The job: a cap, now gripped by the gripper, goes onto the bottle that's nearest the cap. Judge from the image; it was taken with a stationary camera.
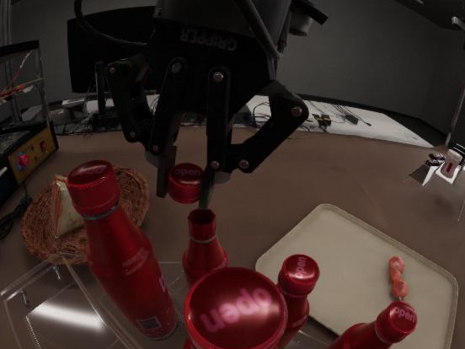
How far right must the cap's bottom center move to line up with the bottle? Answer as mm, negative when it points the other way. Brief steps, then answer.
Bottom at (186, 189), bottle at (201, 216)
Gap along the axis ≈ 26.5 mm
Pushed straight on, it lands at (188, 214)
Its miss has a component of 13.0 px left
Scale that way ≈ 1.16 px/mm
Offset = 13.0 / 1.16 = 11.2 mm
Final answer: 11.2

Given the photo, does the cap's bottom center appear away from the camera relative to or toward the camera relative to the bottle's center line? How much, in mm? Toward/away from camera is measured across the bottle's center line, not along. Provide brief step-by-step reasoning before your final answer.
Bottom at (186, 189), bottle at (201, 216)
Gap along the axis ≈ 26.5 mm
Pushed straight on, it lands at (188, 214)
Its miss has a component of 2.7 px away from the camera
Scale that way ≈ 0.77 px/mm
Offset = 2.7 / 0.77 = 3.5 mm
Final answer: Away, 3.5 mm

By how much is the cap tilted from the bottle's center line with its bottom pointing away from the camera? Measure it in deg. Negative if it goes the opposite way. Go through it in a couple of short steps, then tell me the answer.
Bottom at (186, 189)
10 mm back along its center line: (186, 180)
If it were straight, that would be at (185, 179)
The difference has a component of 1.4 px toward the camera
At about 0.71 px/mm, that's 1.4 / 0.71 = 2.0 mm
Its back end leans asin(2.0 / 10) = 12° that way, so its bottom points away from the camera
Final answer: 12

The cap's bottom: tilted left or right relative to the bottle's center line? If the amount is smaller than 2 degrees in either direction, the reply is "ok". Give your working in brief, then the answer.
Bottom at (186, 189)
10 mm back along its center line: (186, 180)
If it were straight, that would be at (185, 179)
The difference has a component of 1.5 px right
At about 1.29 px/mm, that's 1.5 / 1.29 = 1.2 mm
Its back end leans asin(1.2 / 10) = 7° that way, so its bottom points left
Final answer: Left
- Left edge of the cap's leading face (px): (167, 189)
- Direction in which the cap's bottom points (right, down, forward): [-0.25, 0.67, 0.70]
